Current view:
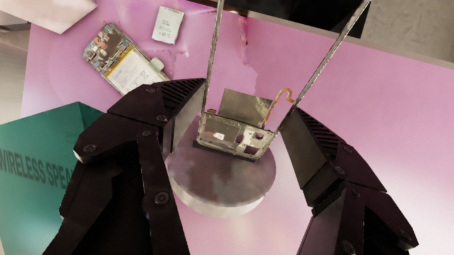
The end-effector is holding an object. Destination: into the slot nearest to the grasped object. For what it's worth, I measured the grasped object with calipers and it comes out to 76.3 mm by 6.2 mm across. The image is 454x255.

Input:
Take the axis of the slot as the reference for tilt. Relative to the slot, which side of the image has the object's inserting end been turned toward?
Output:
Left
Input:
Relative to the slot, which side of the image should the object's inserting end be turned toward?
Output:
Right
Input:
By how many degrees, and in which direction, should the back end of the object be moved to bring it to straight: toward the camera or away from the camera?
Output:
5°, away from the camera
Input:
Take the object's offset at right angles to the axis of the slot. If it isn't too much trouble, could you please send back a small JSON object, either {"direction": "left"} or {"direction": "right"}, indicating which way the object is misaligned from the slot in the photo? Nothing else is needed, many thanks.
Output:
{"direction": "right"}
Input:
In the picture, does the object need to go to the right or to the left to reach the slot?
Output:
It needs to go to the left.
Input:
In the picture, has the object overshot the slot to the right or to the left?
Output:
It has overshot to the right.
